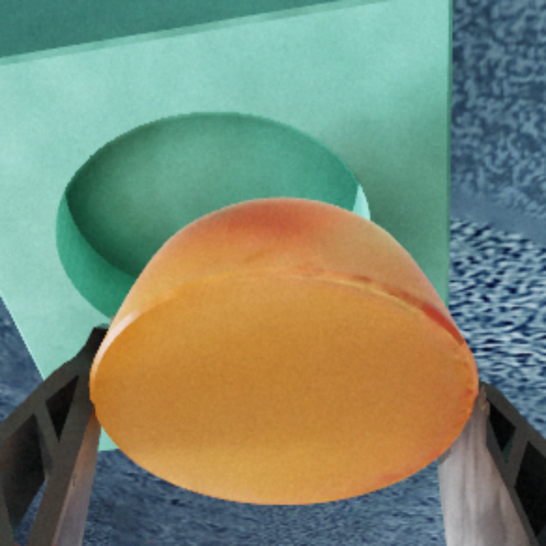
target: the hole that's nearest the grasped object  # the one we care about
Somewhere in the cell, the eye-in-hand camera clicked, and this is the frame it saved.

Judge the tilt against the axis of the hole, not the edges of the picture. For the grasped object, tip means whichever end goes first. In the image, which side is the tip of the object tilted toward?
Right
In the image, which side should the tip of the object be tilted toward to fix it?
Left
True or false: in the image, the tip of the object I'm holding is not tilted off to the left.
True
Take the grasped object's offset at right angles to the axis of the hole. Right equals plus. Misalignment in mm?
7.5 mm
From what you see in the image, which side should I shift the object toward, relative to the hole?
The left
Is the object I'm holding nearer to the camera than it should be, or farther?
It's farther than it should be.
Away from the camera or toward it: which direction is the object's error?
Away from the camera.
